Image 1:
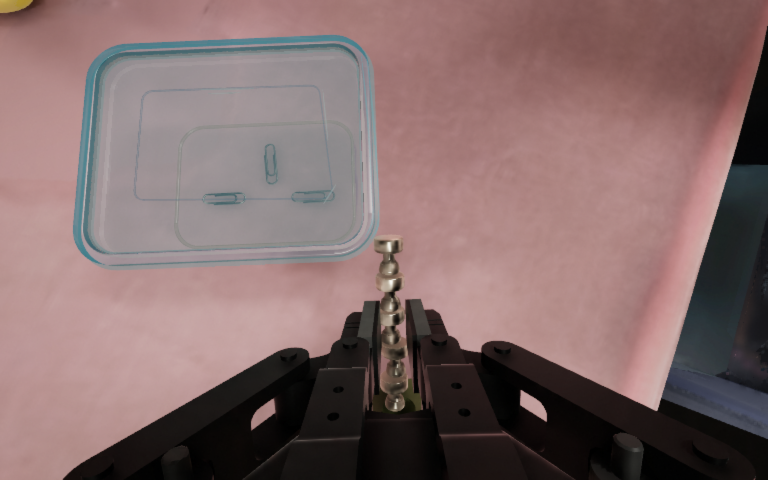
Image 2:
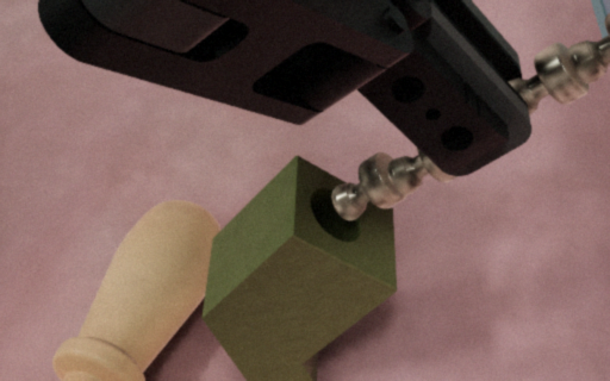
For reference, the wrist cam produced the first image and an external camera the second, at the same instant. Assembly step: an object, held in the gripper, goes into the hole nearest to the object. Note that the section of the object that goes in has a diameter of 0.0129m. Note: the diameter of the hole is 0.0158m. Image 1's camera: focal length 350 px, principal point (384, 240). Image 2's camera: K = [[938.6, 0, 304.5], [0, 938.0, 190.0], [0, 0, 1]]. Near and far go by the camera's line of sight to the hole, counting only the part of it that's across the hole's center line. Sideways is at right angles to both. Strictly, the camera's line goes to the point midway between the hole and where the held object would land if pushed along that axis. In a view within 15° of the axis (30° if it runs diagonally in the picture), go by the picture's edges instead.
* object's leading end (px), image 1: (395, 406)
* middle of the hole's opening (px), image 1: (398, 409)
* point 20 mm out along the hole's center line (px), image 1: (398, 376)
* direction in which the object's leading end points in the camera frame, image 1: [0.04, 0.98, 0.19]
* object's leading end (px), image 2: (340, 206)
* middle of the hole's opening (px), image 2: (336, 214)
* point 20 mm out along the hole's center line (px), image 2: (388, 167)
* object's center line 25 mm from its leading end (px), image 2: (422, 157)
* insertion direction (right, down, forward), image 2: [-0.59, 0.56, 0.58]
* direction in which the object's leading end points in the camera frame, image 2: [-0.74, 0.46, 0.49]
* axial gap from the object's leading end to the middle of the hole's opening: 2 mm
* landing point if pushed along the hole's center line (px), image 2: (336, 209)
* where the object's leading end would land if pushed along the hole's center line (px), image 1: (395, 409)
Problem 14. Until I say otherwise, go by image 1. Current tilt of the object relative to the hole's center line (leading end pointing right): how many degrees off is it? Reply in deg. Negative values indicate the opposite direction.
+0.5
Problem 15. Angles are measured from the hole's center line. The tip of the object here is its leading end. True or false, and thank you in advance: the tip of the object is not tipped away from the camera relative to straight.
True
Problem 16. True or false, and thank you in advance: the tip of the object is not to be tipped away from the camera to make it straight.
False
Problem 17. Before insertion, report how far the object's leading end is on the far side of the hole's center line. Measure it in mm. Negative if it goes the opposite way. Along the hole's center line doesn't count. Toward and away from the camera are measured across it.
0
